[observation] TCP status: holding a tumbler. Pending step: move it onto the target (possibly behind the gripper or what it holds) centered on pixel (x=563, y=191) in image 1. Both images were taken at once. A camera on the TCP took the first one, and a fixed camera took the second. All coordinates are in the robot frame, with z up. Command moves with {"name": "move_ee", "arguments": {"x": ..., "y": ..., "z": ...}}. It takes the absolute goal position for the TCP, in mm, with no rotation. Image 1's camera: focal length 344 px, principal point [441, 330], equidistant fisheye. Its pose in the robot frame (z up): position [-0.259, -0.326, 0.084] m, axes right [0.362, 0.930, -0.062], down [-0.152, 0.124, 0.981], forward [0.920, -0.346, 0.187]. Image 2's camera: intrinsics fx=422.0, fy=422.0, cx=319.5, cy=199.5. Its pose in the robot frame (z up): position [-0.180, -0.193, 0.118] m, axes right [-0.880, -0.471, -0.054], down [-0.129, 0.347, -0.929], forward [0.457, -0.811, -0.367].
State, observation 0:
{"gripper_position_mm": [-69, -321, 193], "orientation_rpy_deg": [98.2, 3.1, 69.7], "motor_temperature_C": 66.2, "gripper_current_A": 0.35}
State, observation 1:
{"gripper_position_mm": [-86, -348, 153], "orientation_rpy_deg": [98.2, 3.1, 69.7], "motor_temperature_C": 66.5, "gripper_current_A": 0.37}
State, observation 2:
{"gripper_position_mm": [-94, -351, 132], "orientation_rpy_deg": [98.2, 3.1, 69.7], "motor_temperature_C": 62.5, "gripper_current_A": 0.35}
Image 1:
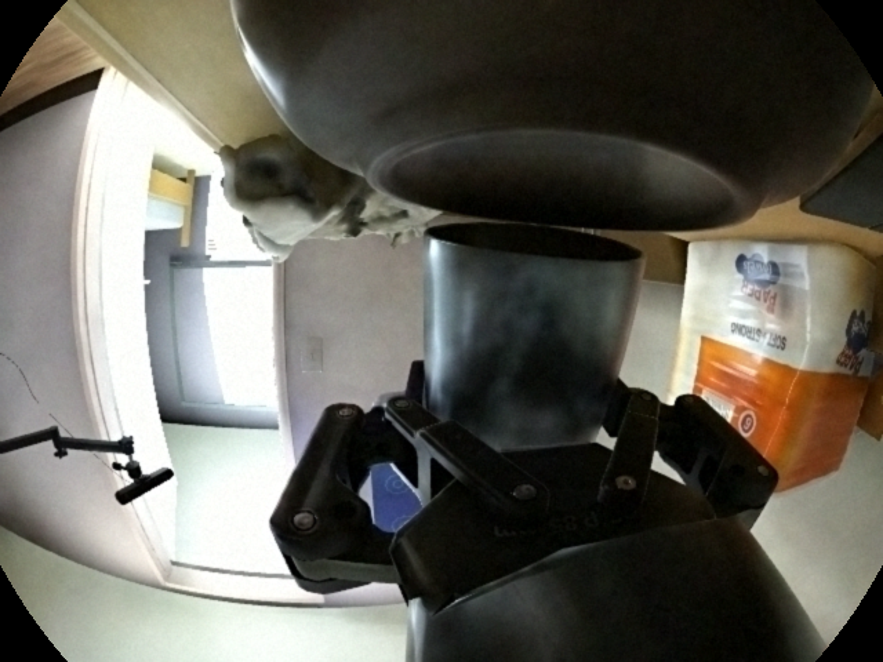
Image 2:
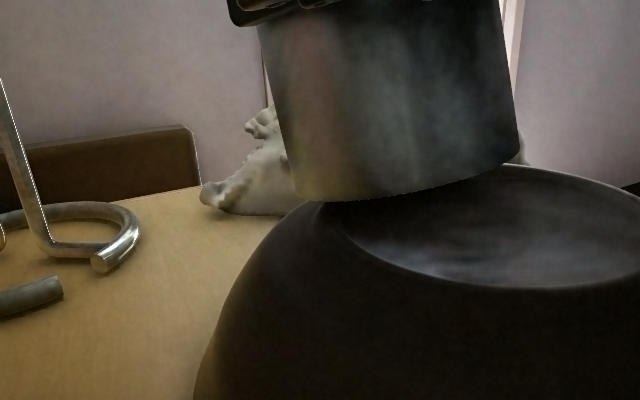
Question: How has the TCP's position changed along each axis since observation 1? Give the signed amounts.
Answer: [-8, -3, -21]
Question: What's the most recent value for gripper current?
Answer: 0.35 A
